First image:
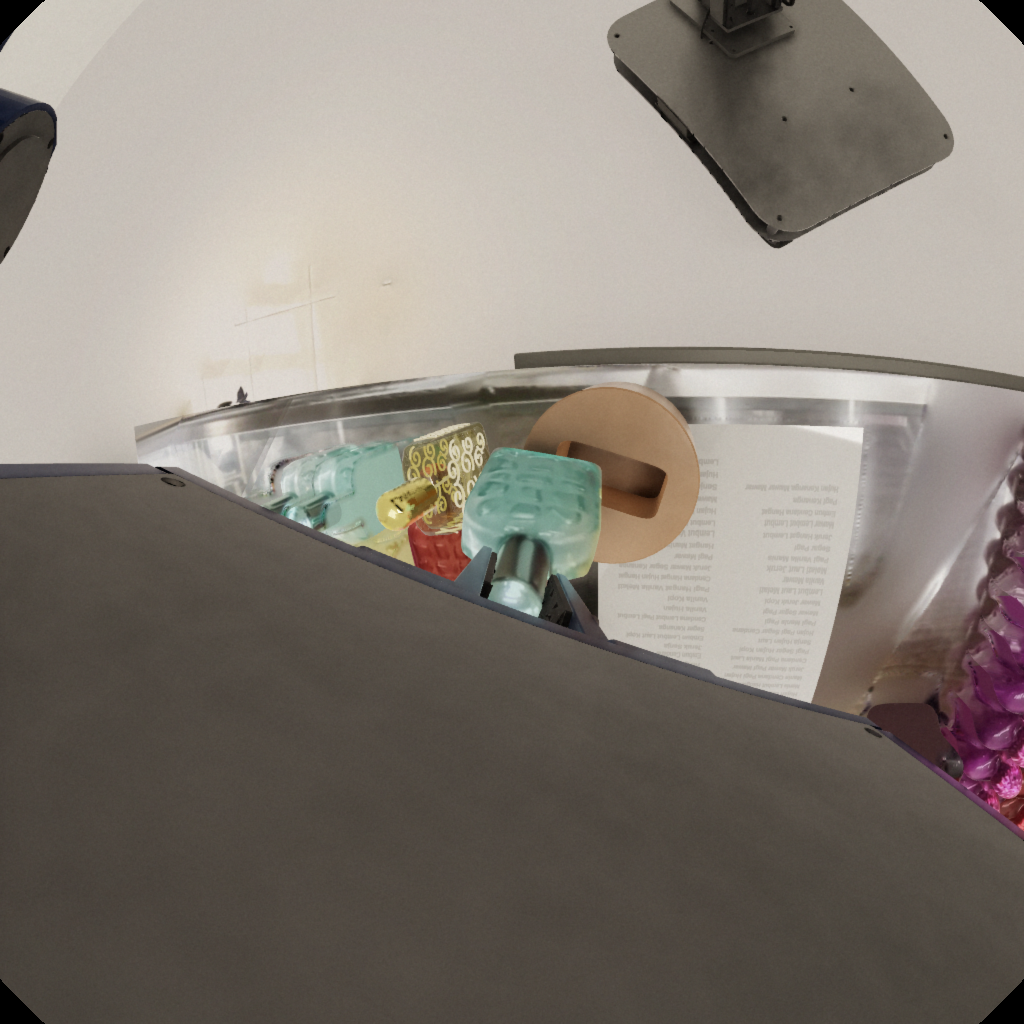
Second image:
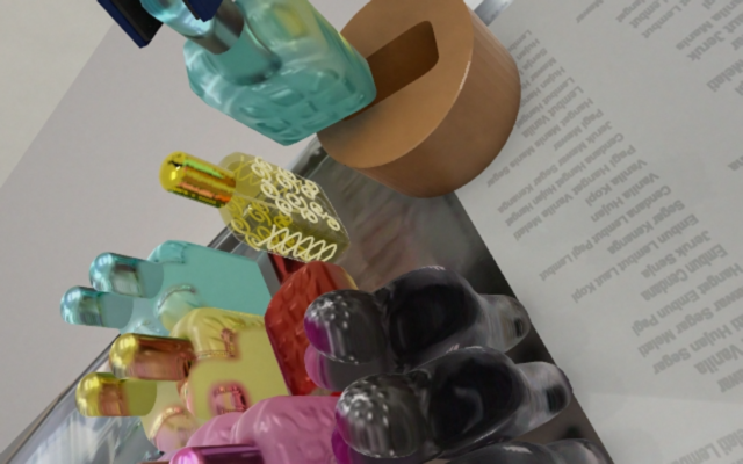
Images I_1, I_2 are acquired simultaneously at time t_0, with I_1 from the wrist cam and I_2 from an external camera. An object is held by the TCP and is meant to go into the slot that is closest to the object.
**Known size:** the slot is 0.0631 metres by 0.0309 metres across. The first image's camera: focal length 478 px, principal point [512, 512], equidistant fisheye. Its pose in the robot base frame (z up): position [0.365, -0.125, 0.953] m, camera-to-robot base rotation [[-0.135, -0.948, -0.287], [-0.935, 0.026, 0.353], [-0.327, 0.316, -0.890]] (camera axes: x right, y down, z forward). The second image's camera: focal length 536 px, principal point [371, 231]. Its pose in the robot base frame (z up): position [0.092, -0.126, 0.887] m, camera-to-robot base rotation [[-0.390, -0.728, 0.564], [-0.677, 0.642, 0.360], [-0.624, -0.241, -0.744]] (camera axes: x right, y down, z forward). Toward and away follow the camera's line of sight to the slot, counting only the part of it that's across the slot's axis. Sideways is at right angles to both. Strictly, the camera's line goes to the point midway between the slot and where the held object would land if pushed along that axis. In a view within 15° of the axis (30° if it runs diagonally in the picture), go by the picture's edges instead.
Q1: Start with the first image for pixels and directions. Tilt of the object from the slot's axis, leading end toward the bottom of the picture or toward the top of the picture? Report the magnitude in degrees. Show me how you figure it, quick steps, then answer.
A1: Leading end at [544, 475]
50 mm back along its center line: [532, 522]
If it were straight, that would be at [514, 503]
The difference has a component of 18.3 px toward the bottom of the picture
At about 2.1 px/mm, that's 18.3 / 2.1 = 8.7 mm
Its rear end leans asin(8.7 / 50) = 10° that way, so its leading end points toward the top of the picture
Answer: 10° up

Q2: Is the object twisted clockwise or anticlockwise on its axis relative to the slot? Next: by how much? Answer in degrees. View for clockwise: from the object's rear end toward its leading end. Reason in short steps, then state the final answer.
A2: Across its leading end, its midline runs from [491, 466] to [598, 485]
Matched to the slot, that would run from [491, 463] to [597, 488]
So it's rolled about 4° anticlockwise
Answer: 4° anticlockwise

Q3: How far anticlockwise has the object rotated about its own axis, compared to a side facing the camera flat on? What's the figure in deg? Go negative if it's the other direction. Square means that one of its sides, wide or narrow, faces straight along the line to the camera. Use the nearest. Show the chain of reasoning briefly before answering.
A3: Across its leading end, its midline runs from [491, 466] to [598, 485]
Square to the camera, that would run from [491, 462] to [597, 489]
So it's rolled about 5° anticlockwise
Answer: 5

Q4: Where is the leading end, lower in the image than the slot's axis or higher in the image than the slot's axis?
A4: Higher
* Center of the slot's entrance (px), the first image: [607, 479]
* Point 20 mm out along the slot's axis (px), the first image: [602, 489]
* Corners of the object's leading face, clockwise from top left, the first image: [493, 443], [603, 462], [593, 507], [489, 488]
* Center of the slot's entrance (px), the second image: [383, 72]
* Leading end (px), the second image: [324, 104]
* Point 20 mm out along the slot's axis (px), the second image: [357, 53]
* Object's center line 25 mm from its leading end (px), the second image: [297, 84]
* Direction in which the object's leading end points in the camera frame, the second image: [0.44, 0.18, 0.88]
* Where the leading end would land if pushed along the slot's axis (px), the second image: [336, 112]
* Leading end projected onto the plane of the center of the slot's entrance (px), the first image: [549, 471]

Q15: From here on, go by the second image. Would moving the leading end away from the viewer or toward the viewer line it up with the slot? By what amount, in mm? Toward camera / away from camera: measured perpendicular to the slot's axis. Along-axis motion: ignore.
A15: 14.6 mm toward

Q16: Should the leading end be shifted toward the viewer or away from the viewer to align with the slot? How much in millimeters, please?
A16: 14.6 mm toward

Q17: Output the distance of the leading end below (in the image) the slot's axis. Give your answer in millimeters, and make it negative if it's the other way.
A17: 30.0

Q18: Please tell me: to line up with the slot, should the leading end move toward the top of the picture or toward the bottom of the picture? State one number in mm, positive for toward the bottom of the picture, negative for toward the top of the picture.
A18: -30.0
